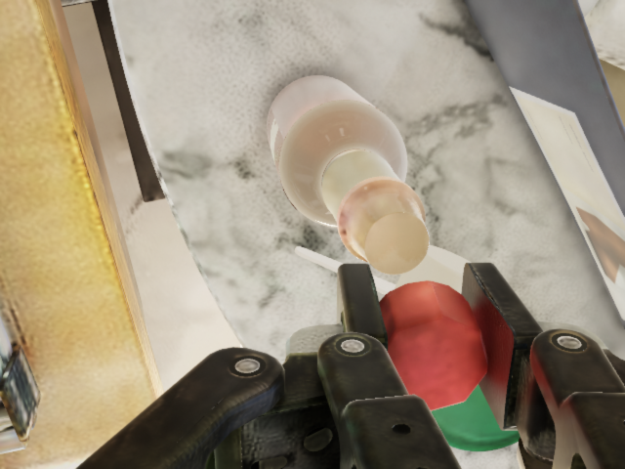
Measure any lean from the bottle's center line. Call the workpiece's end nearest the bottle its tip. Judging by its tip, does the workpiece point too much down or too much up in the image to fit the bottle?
up
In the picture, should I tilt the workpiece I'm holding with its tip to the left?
Yes
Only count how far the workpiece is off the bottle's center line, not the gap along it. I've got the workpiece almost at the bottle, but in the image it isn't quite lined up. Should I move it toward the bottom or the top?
top
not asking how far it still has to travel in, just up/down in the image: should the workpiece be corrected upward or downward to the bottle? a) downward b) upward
b
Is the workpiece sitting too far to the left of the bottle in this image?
Yes
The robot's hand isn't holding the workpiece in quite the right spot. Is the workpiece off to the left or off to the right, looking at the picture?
It's off to the left.
